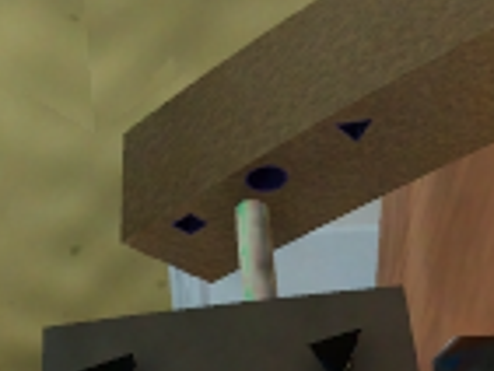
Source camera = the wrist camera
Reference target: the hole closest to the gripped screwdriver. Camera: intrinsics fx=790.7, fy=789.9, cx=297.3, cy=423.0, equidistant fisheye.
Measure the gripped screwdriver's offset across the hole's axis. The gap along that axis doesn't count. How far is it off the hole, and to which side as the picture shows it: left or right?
4 mm to the left

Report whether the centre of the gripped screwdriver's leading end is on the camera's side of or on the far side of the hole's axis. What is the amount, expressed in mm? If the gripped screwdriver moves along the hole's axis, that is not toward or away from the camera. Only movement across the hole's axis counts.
2 mm to the far side

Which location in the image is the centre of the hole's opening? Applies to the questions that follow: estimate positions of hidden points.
(266, 178)

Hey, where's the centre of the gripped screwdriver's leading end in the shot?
(251, 209)

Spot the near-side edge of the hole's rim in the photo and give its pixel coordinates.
(265, 167)

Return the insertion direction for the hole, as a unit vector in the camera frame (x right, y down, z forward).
[-0.09, -0.94, 0.33]

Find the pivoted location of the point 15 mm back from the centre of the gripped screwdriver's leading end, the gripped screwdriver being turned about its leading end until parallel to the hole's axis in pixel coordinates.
(255, 263)

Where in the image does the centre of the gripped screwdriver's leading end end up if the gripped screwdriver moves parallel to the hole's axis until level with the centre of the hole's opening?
(249, 184)

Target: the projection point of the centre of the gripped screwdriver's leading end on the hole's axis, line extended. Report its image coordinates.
(268, 203)
